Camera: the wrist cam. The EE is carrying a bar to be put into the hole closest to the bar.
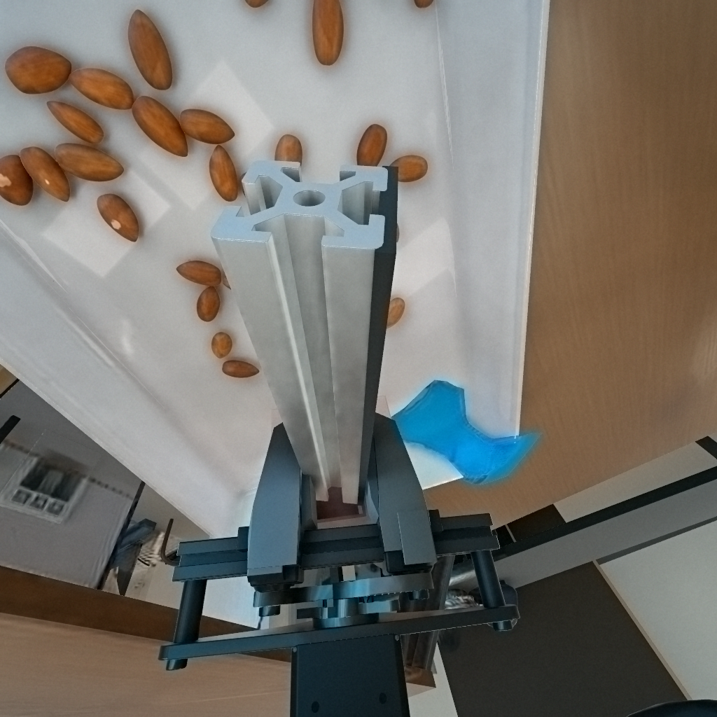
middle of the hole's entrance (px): (332, 490)
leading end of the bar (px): (340, 477)
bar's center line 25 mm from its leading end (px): (338, 457)
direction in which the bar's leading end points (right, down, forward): [-0.02, 0.59, 0.81]
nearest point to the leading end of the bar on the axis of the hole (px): (330, 478)
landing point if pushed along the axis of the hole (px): (340, 489)
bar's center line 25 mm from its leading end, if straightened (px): (339, 452)
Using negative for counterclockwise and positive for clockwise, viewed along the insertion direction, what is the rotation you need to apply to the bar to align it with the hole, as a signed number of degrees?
-14°
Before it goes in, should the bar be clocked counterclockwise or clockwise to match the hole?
counterclockwise
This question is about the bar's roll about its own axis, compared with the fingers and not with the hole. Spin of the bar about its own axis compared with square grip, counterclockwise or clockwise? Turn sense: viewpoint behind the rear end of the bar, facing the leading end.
clockwise
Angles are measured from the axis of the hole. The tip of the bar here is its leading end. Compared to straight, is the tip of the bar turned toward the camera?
No
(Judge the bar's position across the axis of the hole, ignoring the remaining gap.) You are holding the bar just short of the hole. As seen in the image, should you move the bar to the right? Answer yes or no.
No
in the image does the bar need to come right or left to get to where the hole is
left
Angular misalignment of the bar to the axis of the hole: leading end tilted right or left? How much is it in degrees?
1° right
